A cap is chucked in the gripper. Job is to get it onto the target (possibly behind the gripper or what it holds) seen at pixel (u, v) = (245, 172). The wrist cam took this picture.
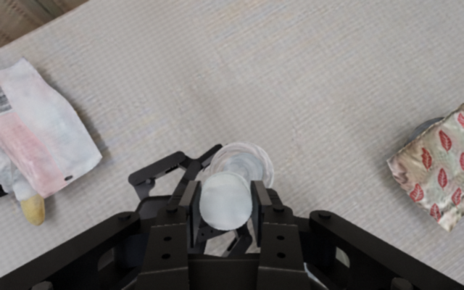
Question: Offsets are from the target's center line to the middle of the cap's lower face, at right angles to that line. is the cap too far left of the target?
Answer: yes
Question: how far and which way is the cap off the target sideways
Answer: 13 mm left
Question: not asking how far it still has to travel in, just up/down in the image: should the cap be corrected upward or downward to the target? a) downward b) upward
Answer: b
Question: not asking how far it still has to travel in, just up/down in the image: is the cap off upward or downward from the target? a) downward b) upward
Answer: a
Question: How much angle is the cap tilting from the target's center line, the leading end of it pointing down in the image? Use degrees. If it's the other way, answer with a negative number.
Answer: -25
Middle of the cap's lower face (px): (226, 194)
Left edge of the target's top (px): (227, 172)
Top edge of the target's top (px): (244, 154)
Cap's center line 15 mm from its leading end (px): (225, 207)
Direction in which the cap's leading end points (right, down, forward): [0.00, -0.29, 0.96]
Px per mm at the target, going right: 1.4
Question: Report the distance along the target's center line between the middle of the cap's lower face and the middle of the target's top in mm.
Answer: Hard to tell when looking along the axis: roughly 16 to 35 mm. A side view would help.
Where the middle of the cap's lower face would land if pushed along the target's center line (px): (226, 192)
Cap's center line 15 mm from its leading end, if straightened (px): (226, 195)
